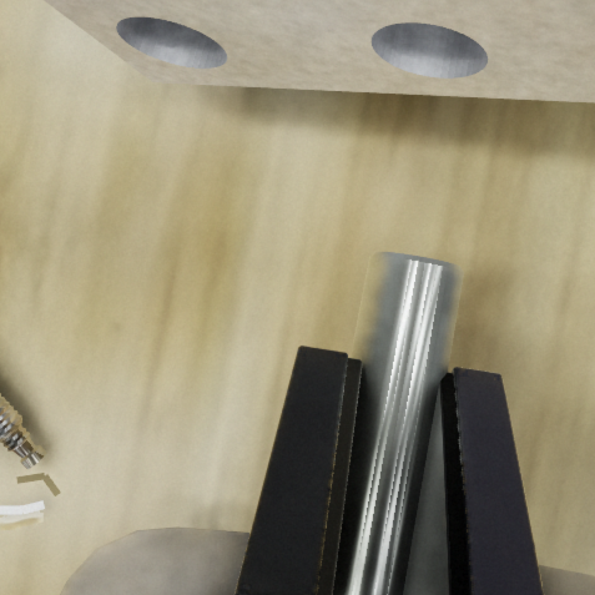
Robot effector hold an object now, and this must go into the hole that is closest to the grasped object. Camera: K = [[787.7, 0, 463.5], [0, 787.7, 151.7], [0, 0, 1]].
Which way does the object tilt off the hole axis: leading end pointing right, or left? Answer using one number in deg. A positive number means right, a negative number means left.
0
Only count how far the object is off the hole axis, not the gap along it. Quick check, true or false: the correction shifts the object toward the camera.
True
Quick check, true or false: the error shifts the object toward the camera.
False
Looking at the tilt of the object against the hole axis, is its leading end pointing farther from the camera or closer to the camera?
closer
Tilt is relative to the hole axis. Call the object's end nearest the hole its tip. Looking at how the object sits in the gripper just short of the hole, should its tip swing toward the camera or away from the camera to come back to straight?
Its tip should swing 6° away from the camera.
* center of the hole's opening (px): (429, 52)
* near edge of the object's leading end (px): (419, 255)
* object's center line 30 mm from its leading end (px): (368, 537)
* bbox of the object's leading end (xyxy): [370, 250, 464, 268]
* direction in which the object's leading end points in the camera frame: [0.16, -0.96, 0.22]
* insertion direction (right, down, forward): [0.15, -0.93, 0.33]
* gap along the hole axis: 24.5 mm
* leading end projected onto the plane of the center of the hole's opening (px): (450, 69)
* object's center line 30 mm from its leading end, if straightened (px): (369, 544)
